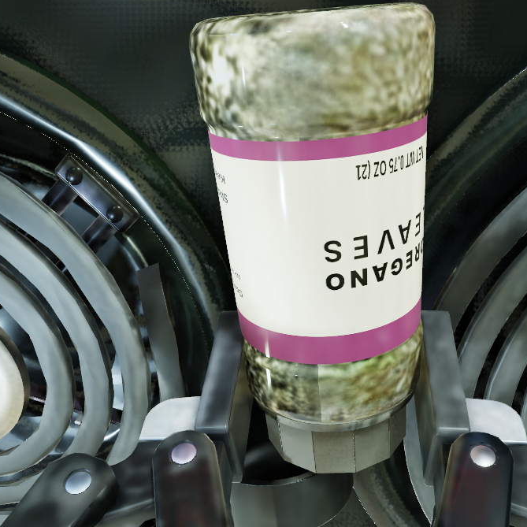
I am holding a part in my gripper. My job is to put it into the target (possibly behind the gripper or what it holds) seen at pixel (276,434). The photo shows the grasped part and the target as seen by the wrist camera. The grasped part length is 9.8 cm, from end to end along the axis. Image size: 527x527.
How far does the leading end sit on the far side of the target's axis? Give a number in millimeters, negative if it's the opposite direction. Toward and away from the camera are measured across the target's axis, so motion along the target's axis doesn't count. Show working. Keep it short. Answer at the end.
Leading end at [337, 425], target at [276, 434]
Gap along the axis ≈ 6.1 mm
Pushed straight in, it lands at [338, 442]
Its miss has a component of 15.3 px to the near side
Scale that way ≈ 2.12 px/mm
Offset = 15.3 / 2.12 = 7.2 mm
=> -7.2
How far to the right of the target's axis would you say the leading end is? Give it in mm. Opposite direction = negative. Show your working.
Leading end at [337, 425], target at [276, 434]
Gap along the axis ≈ 6.1 mm
Pushed straight in, it lands at [338, 442]
Its miss has a component of 60.3 px right
Scale that way ≈ 3.49 px/mm
Offset = 60.3 / 3.49 = 17.3 mm
=> 17.3
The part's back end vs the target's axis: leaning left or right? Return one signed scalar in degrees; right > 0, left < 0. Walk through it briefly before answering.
Leading end at [337, 425]
50 mm back along its center line: [326, 256]
If it were straight, that would be at [325, 251]
The difference has a component of 0.6 px left
At about 4.31 px/mm, that's 0.6 / 4.31 = 0.1 mm
Its back end leans asin(0.1 / 50) = 0° that way
=> 0
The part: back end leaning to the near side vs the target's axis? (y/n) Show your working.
Leading end at [337, 425]
50 mm back along its center line: [326, 256]
If it were straight, that would be at [325, 251]
The difference has a component of 4.7 px to the near side
At about 1.42 px/mm, that's 4.7 / 1.42 = 3.3 mm
Its back end leans asin(3.3 / 50) = 4° that way, so its leading end points to the far side
=> Yes
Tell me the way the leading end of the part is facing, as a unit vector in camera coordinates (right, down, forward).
[0.07, 0.84, 0.53]
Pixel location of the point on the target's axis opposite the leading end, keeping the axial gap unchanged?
[274, 416]
